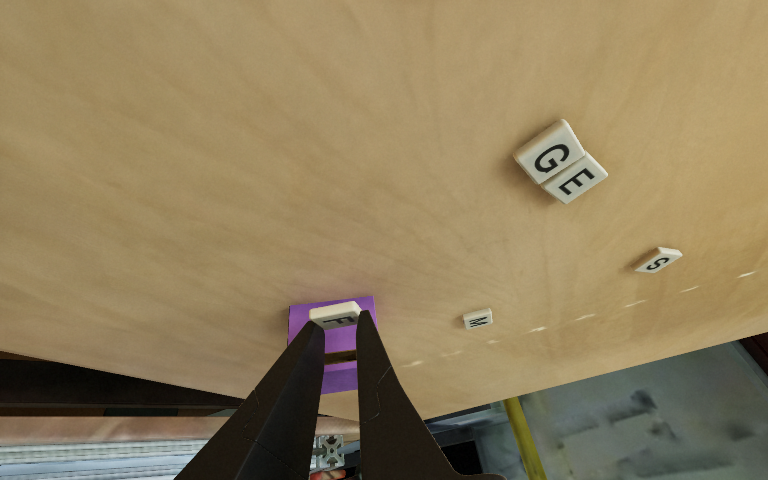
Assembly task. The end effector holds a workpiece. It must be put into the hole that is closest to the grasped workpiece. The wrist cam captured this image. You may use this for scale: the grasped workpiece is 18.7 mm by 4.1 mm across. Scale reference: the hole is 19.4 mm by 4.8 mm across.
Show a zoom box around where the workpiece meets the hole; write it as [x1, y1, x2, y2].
[300, 280, 400, 380]
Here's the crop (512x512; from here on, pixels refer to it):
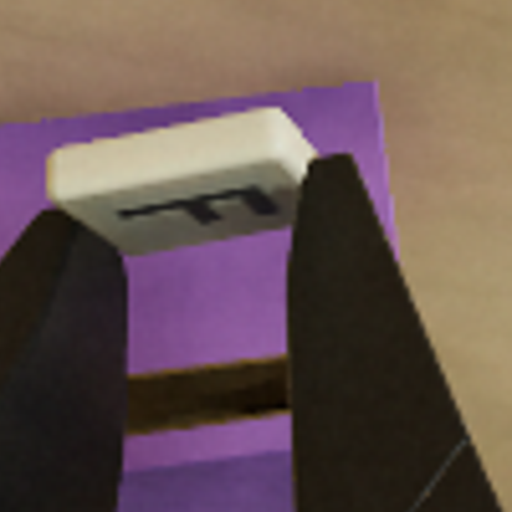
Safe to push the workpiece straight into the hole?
No. Tilt the workpiece's back end 13 deg to the right and 7 deg further from the camera, pivoting on its leading end. Move the workpiece 6.1 mm to the left and 3.6 mm nearer to the camera. Then slide it straight in.
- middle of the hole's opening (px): [205, 395]
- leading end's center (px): [231, 216]
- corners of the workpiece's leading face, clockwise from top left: [123, 213], [337, 172], [343, 220], [125, 261]
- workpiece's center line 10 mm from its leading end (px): [196, 183]
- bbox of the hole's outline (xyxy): [101, 356, 310, 434]
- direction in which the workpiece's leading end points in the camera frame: [0.18, 0.47, 0.86]
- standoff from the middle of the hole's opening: 26.9 mm
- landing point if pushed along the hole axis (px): [258, 339]
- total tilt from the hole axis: 14 deg
